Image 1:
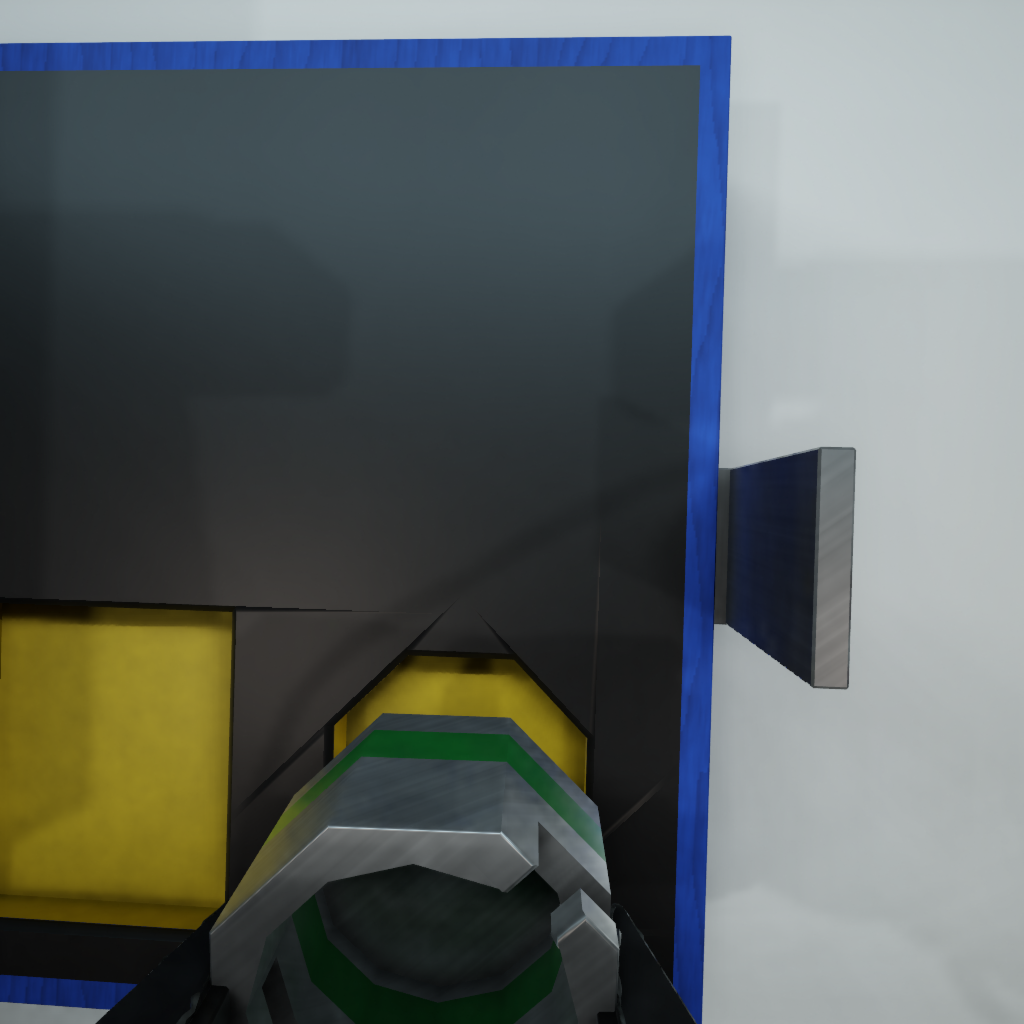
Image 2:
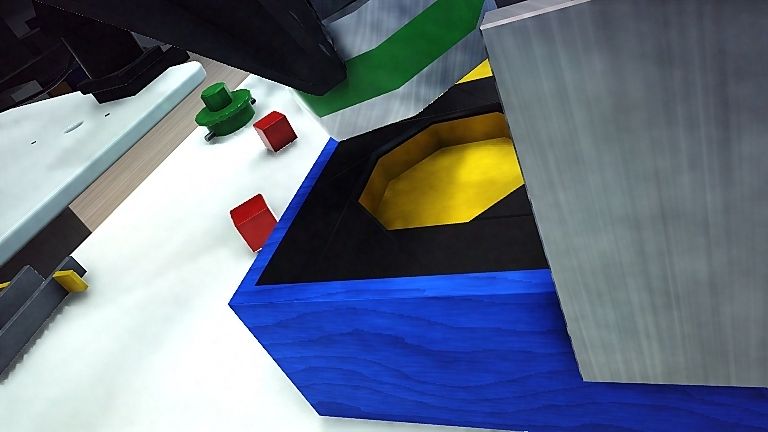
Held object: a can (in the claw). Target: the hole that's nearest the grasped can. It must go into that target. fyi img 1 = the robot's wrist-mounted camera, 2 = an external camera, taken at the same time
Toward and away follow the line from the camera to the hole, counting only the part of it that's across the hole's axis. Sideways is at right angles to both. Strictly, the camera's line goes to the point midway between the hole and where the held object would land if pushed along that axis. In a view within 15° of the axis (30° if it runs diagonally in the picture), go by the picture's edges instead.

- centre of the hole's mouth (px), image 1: (454, 787)
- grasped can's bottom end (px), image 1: (444, 858)
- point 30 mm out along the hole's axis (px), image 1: (423, 865)
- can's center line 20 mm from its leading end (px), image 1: (425, 955)
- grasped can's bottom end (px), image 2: (402, 71)
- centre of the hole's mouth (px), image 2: (445, 159)
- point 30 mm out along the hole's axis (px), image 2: (400, 43)
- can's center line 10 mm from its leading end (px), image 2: (378, 29)
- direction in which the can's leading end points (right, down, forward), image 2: [0.49, 0.69, 0.53]
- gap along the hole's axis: 25 mm
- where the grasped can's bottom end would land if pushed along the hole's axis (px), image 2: (439, 165)
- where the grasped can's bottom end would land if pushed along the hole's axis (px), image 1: (466, 795)
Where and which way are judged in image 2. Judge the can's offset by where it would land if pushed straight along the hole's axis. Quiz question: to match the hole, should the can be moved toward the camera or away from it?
Away from it
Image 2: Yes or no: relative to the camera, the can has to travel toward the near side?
No
